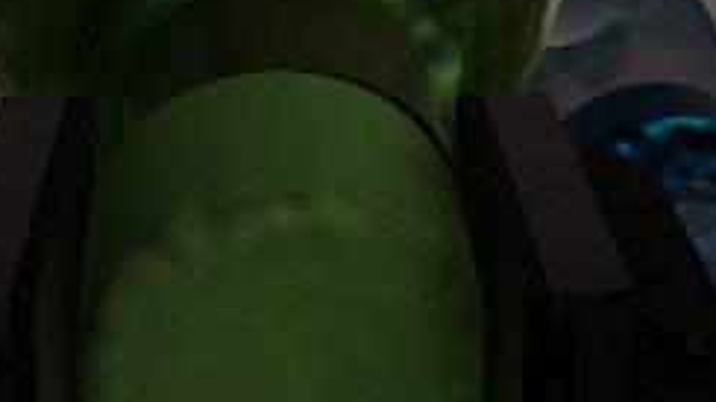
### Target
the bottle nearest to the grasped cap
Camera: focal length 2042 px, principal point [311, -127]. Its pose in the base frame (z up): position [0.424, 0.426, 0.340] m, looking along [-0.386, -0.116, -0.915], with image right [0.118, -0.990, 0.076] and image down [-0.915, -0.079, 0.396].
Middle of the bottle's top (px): [292, 217]
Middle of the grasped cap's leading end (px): [274, 242]
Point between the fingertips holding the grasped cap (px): [278, 246]
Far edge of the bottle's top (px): [308, 354]
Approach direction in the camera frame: [-0.08, -0.40, 0.92]
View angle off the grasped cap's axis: 30 deg
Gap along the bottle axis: 0.003 m
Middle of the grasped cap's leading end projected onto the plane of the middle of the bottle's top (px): [272, 222]

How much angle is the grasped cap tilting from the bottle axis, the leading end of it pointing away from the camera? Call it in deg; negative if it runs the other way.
4

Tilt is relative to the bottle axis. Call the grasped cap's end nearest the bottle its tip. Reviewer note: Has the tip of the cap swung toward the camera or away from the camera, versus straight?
The tip has swung 4° away from the camera.

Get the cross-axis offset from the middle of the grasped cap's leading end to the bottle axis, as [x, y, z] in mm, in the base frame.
[0.6, -1.5, 0.0]

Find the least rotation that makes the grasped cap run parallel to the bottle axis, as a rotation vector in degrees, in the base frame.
[1, -3, 0]

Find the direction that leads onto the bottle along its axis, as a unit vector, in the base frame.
[0.00, 0.00, -1.00]

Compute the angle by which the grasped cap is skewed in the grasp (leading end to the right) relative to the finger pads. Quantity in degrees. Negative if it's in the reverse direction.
-2
